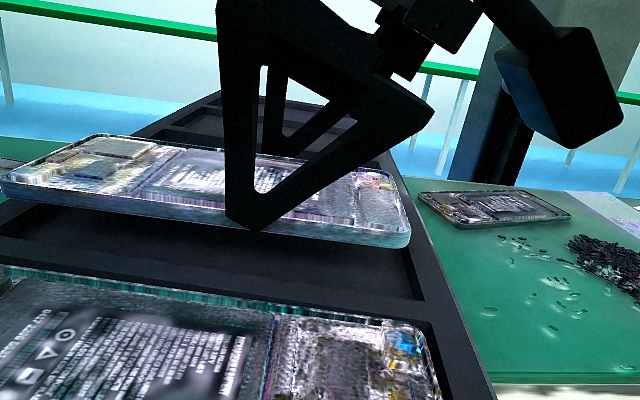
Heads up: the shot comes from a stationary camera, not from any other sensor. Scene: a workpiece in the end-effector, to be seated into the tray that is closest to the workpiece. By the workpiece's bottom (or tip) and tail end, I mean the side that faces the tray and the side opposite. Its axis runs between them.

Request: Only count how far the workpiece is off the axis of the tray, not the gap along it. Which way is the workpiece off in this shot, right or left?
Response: It's off to the left.
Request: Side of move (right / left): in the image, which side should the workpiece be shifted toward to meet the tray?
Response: Right
